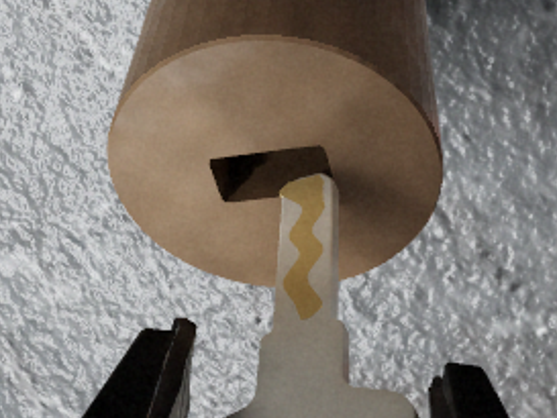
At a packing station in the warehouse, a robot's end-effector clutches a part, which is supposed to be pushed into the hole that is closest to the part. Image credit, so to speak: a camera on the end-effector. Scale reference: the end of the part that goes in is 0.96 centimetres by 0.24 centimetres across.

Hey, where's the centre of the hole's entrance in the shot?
x=272, y=174
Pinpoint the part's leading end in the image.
x=309, y=181
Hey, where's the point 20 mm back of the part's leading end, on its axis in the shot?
x=303, y=312
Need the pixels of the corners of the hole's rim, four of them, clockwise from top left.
x=207, y=158, x=323, y=144, x=336, y=190, x=223, y=203
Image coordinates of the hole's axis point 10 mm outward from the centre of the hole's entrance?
x=266, y=234
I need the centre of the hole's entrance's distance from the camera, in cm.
12.8 cm
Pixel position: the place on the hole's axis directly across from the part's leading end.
x=271, y=180
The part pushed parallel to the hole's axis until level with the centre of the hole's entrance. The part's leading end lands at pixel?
x=309, y=176
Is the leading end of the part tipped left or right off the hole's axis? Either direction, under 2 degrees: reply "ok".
ok
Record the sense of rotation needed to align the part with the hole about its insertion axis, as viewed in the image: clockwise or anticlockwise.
clockwise
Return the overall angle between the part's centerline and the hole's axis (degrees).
0
